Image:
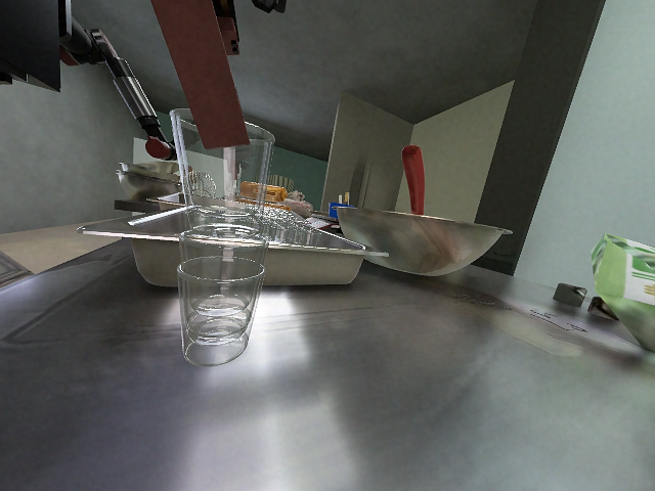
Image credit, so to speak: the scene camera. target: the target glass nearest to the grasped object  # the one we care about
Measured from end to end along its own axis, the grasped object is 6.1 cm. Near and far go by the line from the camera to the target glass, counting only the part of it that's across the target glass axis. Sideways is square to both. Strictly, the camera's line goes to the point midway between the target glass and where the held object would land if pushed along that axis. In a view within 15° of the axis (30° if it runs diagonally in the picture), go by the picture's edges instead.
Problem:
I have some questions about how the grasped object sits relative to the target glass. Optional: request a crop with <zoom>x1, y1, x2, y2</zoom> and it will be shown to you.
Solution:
<zoom>130, 130, 290, 290</zoom>
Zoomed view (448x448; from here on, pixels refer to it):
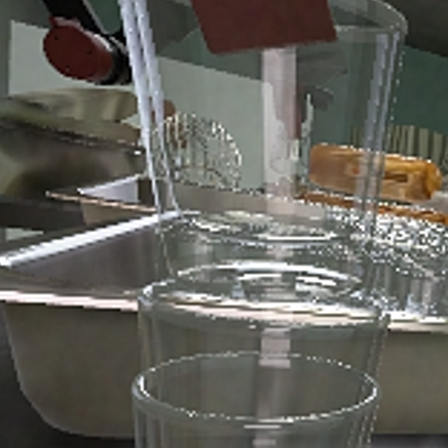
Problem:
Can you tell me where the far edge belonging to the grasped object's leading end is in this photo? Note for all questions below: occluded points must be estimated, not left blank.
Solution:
(276, 262)
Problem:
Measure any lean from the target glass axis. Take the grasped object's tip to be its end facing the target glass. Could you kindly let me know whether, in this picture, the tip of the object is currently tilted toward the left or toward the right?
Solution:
The tip is tilted toward the right.
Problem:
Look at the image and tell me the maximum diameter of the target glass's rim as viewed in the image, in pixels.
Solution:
234 px
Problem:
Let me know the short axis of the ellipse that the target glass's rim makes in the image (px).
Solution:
38 px
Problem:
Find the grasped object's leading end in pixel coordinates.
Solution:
(275, 281)
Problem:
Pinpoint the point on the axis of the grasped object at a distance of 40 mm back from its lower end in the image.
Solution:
(274, 99)
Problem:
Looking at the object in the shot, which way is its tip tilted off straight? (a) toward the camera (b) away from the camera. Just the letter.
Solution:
b
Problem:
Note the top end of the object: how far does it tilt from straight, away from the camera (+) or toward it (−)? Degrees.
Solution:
-5°
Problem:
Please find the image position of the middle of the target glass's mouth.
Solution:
(276, 299)
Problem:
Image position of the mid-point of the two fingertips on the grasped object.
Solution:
(295, 62)
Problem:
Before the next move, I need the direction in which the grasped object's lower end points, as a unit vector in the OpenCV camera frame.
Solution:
[-0.13, 0.95, 0.28]
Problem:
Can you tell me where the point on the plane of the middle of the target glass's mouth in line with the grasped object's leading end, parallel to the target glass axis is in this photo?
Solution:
(273, 299)
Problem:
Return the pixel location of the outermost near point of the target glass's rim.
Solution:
(274, 321)
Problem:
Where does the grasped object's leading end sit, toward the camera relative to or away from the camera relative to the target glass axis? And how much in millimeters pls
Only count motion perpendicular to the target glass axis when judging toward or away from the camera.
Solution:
Unclear from this view: somewhere between 7 mm toward and 9 mm away. I'd look again from closer, or from another side.
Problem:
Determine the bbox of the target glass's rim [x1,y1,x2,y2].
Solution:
[149, 280, 382, 323]
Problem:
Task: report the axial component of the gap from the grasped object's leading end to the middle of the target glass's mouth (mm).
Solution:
4 mm
